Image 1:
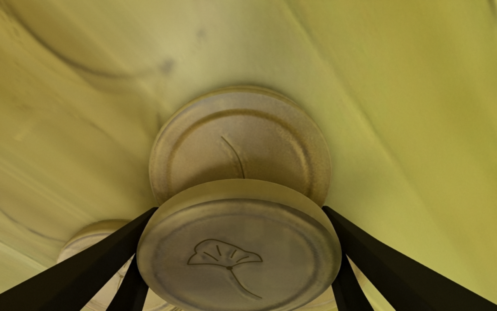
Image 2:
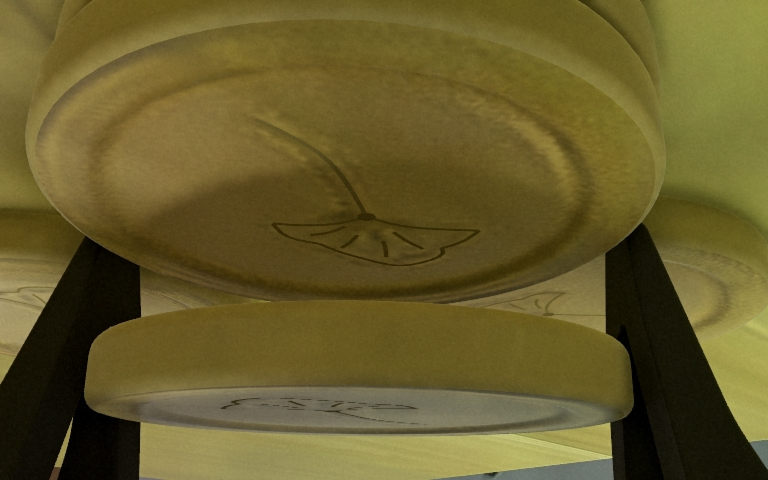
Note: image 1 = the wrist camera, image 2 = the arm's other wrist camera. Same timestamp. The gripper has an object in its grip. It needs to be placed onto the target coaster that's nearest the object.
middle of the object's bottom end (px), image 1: x=240, y=252
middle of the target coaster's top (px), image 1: x=241, y=184
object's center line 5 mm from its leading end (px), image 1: x=240, y=263
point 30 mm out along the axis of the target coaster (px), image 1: x=240, y=236
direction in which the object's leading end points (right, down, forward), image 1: [-0.01, -0.50, 0.86]
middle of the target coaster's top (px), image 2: x=349, y=212
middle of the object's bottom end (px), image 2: x=362, y=357
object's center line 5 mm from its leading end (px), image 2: x=361, y=390
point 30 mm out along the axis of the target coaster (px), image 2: x=340, y=445
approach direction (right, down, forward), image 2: [0.02, -0.91, 0.41]
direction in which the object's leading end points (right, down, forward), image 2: [0.01, -0.95, 0.30]
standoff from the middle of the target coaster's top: 12.2 mm
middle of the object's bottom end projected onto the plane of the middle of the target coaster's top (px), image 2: x=364, y=283
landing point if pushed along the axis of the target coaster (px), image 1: x=240, y=231
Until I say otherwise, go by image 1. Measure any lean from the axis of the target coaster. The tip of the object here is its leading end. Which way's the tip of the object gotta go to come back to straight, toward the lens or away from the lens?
Away
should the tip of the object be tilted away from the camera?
yes
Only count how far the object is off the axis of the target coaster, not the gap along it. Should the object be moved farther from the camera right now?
No
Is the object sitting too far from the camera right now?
Yes
